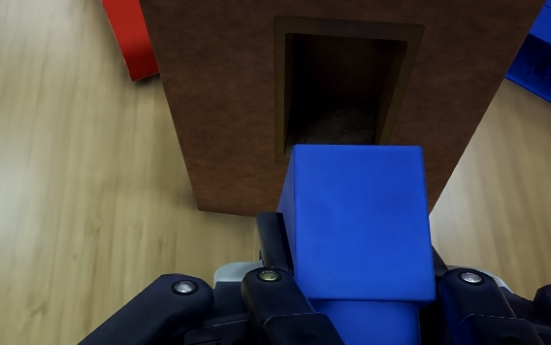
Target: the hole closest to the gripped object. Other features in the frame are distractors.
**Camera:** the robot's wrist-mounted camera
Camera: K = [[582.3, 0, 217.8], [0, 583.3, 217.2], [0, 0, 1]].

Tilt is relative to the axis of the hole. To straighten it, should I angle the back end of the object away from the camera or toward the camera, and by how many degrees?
Toward the camera, 7 degrees

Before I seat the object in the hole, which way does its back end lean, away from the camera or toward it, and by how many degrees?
Away from the camera, by 7 degrees.

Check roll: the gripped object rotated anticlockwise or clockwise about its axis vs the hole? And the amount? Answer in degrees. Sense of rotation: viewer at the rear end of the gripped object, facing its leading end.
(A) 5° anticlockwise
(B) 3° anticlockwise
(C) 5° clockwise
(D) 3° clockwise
C

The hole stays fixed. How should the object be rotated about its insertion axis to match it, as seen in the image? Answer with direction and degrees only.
counterclockwise 5 degrees

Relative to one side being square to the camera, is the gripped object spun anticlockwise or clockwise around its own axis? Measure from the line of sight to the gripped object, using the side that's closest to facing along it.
Clockwise
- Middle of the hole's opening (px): (335, 108)
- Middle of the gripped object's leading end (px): (335, 191)
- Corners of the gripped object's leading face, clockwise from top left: (293, 143), (423, 145), (364, 224), (273, 223)
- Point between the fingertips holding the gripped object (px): (333, 246)
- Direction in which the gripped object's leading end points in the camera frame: [0.02, -0.95, 0.32]
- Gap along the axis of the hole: 29.8 mm
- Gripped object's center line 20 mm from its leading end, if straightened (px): (328, 254)
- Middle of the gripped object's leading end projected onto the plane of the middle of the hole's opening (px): (344, 107)
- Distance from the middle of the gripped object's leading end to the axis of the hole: 2.8 mm
